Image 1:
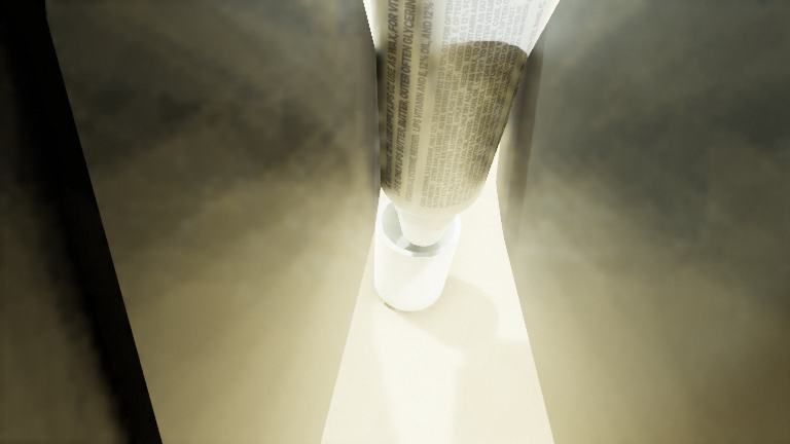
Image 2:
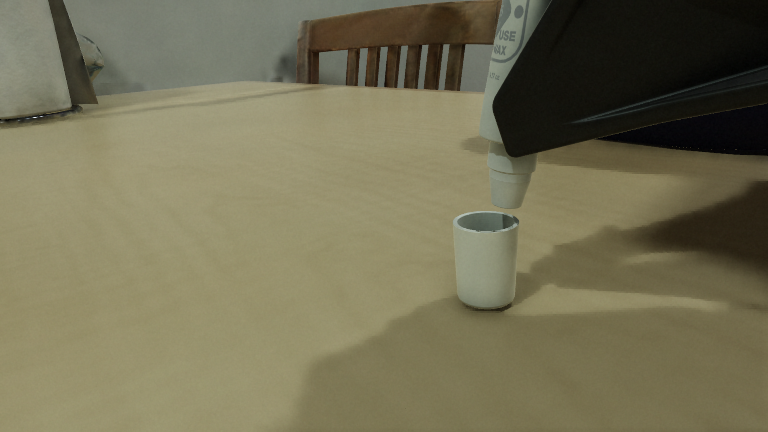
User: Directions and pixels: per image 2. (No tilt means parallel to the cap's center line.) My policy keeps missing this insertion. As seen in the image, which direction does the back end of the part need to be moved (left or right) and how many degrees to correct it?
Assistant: Left, 6 degrees

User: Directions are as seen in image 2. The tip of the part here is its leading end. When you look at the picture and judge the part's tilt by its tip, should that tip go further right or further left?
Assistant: The tip should go further right.

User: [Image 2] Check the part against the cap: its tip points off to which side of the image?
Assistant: Left

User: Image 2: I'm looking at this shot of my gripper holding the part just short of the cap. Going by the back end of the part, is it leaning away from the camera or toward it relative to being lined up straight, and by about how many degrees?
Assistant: Toward the camera, 2°

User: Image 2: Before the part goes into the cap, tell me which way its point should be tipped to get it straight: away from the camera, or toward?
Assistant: Toward

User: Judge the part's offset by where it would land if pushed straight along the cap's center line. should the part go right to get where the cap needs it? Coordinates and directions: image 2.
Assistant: no

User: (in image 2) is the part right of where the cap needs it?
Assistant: yes
